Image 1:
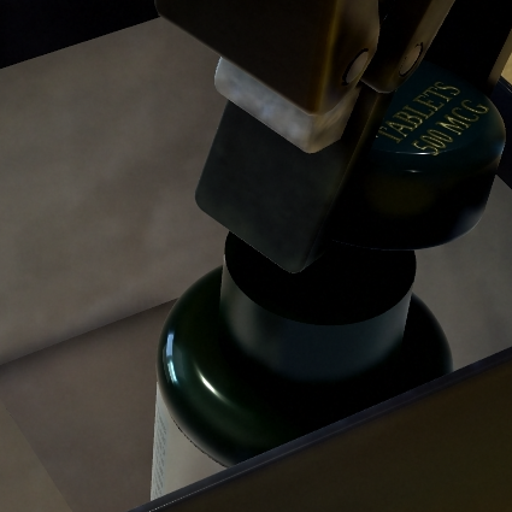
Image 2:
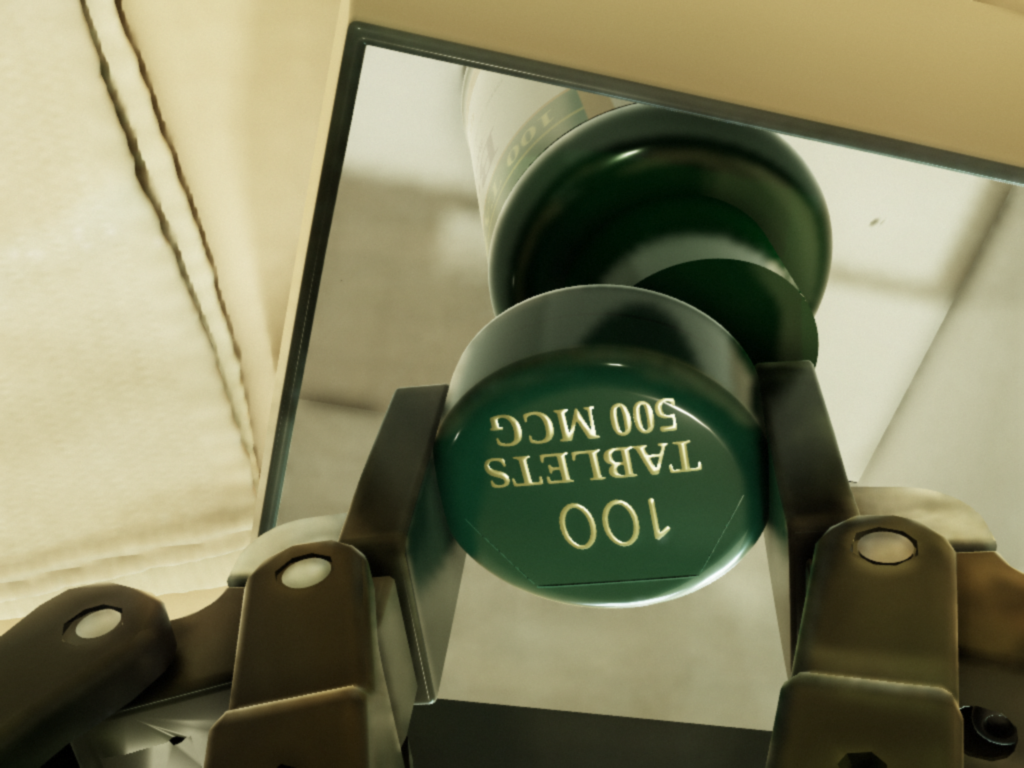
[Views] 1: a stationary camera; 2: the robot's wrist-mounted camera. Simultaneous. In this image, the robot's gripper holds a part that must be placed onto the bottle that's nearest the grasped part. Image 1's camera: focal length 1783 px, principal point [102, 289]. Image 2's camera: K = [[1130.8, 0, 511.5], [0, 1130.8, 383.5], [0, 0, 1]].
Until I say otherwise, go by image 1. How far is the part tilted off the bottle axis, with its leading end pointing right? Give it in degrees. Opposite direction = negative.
-4

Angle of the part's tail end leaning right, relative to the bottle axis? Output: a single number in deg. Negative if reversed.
4

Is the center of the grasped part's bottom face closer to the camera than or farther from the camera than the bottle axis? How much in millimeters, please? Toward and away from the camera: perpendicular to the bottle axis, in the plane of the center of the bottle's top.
farther, 12.4 mm

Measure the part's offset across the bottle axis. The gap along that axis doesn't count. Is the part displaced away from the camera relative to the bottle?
Yes

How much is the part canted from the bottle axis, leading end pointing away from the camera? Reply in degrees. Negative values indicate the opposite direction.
-11

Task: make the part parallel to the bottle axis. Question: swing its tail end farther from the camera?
no
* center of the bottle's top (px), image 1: [320, 255]
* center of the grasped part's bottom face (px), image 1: [364, 184]
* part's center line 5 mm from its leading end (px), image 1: [370, 158]
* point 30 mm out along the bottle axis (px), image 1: [341, 111]
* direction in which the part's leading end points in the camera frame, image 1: [-0.12, 0.81, 0.58]
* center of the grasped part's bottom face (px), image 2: [604, 414]
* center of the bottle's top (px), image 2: [700, 365]
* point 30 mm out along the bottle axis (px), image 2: [764, 518]
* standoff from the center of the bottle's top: 5.4 mm
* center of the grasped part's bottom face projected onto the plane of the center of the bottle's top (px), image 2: [598, 390]
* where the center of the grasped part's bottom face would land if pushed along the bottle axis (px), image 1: [360, 208]
